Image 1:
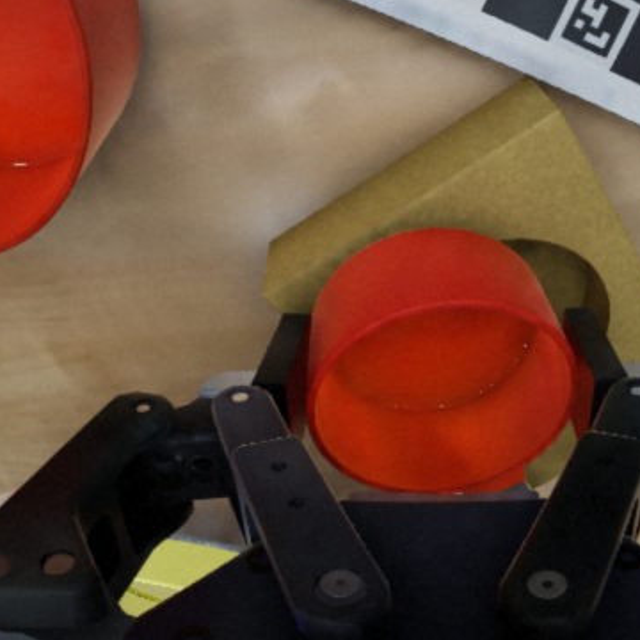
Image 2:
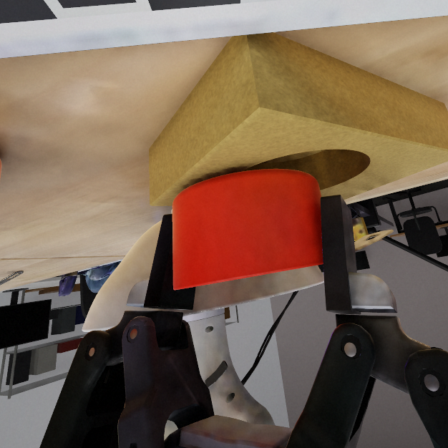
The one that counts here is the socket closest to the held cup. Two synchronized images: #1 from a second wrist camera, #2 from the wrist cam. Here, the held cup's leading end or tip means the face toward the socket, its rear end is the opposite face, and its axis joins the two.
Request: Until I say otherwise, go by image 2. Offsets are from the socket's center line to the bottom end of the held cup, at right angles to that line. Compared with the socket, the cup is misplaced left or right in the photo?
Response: Left

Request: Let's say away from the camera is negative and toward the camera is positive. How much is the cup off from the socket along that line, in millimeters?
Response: +1.6 mm
